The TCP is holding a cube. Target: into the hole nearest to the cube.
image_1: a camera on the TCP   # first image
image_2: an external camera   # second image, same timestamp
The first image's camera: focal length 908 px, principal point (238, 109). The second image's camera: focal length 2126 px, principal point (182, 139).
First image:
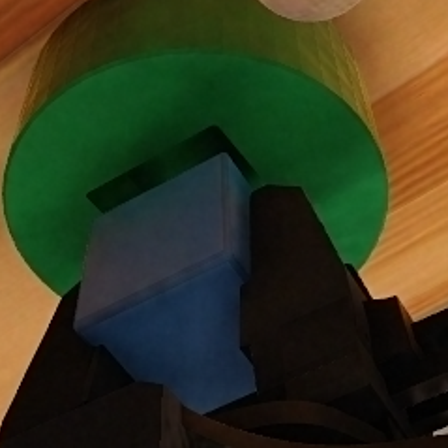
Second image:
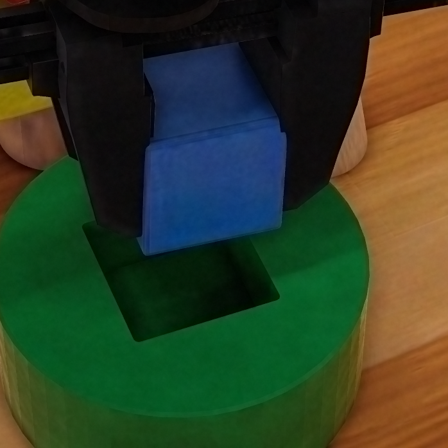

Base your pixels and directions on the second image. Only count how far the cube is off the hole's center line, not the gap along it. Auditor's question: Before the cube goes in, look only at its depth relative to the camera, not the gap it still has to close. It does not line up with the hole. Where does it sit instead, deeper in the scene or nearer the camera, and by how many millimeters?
Deeper in the scene, 5.5 mm
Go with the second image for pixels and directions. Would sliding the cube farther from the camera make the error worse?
Yes
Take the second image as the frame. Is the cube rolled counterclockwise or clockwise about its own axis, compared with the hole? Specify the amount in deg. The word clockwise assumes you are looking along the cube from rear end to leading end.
clockwise, 3°
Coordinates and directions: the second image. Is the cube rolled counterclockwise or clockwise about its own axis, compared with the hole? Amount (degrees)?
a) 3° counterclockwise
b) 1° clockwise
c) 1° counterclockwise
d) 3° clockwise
d
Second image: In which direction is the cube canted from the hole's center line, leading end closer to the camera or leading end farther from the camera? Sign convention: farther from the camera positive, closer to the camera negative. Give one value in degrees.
-6
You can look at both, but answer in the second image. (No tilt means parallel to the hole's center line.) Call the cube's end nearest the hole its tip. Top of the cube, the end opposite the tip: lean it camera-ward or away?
Camera-ward
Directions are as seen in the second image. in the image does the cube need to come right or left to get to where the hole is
left
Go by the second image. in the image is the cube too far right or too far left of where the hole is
too far right
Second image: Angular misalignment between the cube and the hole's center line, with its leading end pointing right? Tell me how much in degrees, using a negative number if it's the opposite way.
-2
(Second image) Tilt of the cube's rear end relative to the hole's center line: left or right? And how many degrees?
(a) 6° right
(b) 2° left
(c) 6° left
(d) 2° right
d
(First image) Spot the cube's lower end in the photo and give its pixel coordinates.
(201, 242)
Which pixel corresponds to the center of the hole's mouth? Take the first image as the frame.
(197, 213)
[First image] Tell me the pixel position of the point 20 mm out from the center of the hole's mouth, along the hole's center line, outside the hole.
(196, 287)
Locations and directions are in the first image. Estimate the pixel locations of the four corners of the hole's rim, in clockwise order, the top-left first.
(83, 194), (215, 123), (305, 231), (181, 291)
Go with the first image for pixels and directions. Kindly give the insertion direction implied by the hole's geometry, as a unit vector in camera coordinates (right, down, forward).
[-0.03, -0.59, 0.81]
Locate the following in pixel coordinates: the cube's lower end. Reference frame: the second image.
(189, 194)
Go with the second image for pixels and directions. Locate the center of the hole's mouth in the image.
(179, 261)
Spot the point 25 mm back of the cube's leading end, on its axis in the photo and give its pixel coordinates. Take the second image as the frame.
(192, 98)
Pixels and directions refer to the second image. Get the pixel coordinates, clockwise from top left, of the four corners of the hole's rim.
(80, 224), (220, 184), (281, 298), (135, 343)
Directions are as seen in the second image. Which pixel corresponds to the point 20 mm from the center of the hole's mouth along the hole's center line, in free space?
(178, 195)
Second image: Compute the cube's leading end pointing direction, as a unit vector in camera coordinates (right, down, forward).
[-0.02, 0.76, 0.65]
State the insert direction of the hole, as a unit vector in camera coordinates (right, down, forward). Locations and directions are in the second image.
[0.01, 0.69, 0.72]
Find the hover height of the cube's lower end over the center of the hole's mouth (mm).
14.2 mm
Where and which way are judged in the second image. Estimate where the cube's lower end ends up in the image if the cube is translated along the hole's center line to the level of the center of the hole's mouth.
(190, 240)
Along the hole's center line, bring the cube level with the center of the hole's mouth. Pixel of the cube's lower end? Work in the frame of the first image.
(201, 191)
